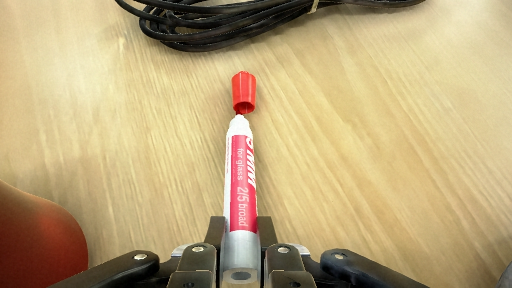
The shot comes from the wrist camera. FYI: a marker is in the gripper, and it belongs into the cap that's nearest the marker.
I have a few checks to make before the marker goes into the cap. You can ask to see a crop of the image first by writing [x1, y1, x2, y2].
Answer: [180, 80, 280, 180]
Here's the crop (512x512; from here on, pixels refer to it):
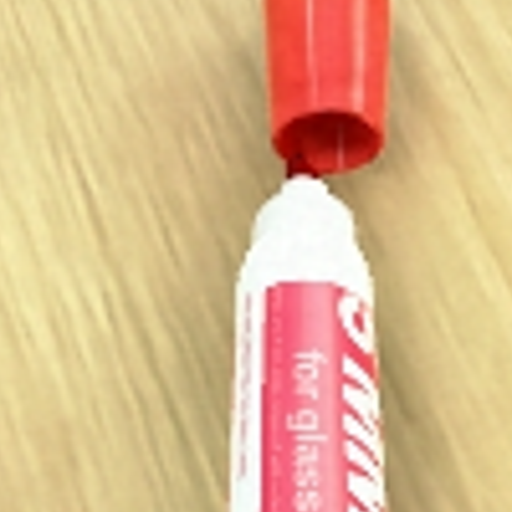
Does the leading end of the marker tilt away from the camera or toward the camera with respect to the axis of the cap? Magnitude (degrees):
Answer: Away, 15.6°
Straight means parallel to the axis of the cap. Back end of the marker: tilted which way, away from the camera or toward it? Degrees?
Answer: Toward the camera, 15.6°
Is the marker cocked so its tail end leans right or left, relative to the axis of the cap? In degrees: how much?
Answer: Right, 0.3°
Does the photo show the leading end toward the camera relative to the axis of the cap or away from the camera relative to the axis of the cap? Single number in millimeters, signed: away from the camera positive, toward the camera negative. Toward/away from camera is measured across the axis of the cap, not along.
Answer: +1.5
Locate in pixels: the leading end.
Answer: x=298, y=160
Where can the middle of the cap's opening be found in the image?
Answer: x=328, y=142
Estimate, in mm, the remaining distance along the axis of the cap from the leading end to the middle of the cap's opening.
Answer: 1.7 mm
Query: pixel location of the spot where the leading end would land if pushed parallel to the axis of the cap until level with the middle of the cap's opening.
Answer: x=298, y=149
